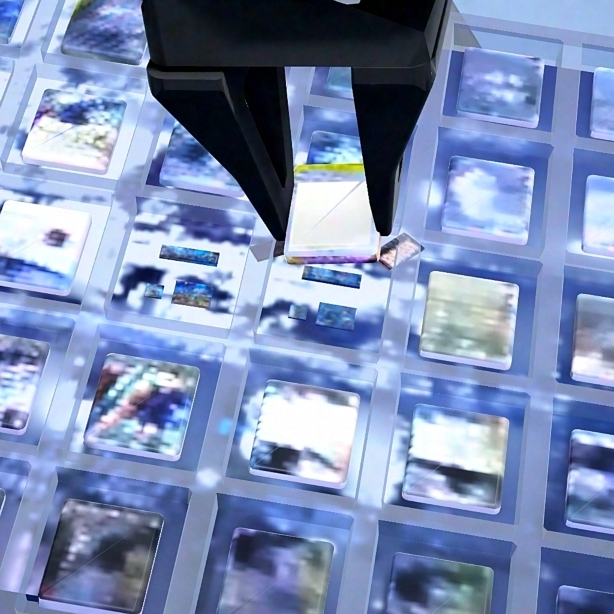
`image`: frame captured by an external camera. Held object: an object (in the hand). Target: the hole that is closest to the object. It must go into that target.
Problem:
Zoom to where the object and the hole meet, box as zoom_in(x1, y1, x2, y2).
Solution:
zoom_in(190, 110, 490, 410)
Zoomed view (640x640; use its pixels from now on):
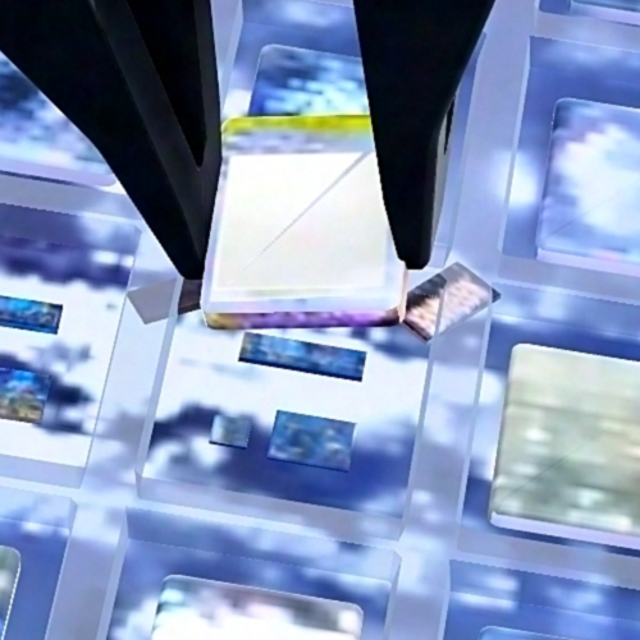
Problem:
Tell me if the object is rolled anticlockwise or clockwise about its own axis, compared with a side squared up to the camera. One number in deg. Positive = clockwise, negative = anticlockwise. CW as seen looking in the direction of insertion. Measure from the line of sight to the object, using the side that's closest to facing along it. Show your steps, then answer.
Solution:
Across its bottom, its midline runs from [215, 234] to [413, 230]
Square to the camera, that would run from [216, 255] to [411, 209]
So it's rolled about 15° clockwise
Final answer: +15
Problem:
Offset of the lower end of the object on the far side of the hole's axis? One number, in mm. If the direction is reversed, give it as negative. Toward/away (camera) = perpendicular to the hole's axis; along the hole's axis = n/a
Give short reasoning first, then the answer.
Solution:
Bottom at [314, 232], hole at [294, 372]
Gap along the axis ≈ 21.6 mm
Pushed straight in, it lands at [299, 346]
Its miss has a component of 26.4 px further from the camera
Scale that way ≈ 5.31 px/mm
Offset = 26.4 / 5.31 = 5.0 mm
Final answer: +5.0
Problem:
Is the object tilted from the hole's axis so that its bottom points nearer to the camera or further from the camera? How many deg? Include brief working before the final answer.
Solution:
Bottom at [314, 232]
10 mm back along its center line: [303, 185]
If it were straight, that would be at [321, 177]
The difference has a component of 8.4 px nearer to the camera
At about 5.3 px/mm, that's 8.4 / 5.3 = 1.6 mm
Its back end leans asin(1.6 / 10) = 9° that way, so its bottom points further from the camera
Final answer: 9 deg further
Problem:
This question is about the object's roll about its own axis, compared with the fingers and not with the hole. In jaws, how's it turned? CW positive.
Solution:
-3°
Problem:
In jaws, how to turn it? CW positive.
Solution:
+3°
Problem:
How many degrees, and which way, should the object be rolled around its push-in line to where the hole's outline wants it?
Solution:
3° clockwise.
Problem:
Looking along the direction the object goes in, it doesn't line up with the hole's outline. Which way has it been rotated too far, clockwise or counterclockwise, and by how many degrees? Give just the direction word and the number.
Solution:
counterclockwise 3
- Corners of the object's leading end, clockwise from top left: [227, 138], [421, 133], [404, 330], [204, 333]
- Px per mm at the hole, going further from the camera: 5.3
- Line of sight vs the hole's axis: 44 deg
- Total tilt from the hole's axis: 16 deg
